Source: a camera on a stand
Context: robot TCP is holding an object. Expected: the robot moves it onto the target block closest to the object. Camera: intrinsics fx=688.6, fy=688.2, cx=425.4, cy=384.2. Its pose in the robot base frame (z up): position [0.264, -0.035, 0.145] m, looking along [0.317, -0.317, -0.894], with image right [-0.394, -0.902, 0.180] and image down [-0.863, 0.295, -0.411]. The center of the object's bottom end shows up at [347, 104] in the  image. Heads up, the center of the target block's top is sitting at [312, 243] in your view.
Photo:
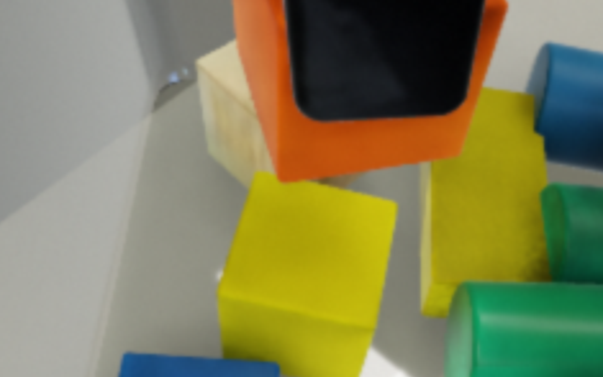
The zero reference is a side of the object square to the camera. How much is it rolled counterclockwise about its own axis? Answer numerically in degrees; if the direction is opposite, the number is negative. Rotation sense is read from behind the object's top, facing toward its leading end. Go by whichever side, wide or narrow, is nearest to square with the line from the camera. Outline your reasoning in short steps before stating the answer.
Across its leading end, its midline runs from [255, 115] to [433, 94]
Square to the camera, that would run from [252, 88] to [438, 119]
So it's rolled about 21° counterclockwise
Answer: 21
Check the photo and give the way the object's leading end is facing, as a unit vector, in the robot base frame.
[0.01, 0.00, -1.00]
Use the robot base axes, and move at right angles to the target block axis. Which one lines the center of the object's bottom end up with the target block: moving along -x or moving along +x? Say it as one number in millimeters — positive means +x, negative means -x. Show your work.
Move right ≈ -4.1 mm, along [-0.40, -0.92, 0.00]
Move farther from the camera ≈ -8.1 mm, along [0.92, -0.40, 0.00]
x: -4.1 × -0.4 + -8.1 × 0.92 = -5.8 mm
Answer: -5.8
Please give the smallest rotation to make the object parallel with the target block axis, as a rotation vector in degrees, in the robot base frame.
[0, 0, 0]
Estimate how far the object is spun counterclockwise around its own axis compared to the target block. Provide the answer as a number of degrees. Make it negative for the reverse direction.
27
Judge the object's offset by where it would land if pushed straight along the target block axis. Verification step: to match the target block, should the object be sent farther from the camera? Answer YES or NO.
NO
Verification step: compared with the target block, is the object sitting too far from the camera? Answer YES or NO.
YES
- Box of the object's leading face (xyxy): [233, 33, 462, 188]
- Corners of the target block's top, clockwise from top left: [254, 165], [400, 199], [375, 326], [213, 293]
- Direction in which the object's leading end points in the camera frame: [-0.18, 0.41, 0.90]
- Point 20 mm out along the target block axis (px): [316, 172]
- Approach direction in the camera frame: [-0.18, 0.41, 0.89]
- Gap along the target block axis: 27.6 mm
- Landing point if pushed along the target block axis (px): [336, 211]
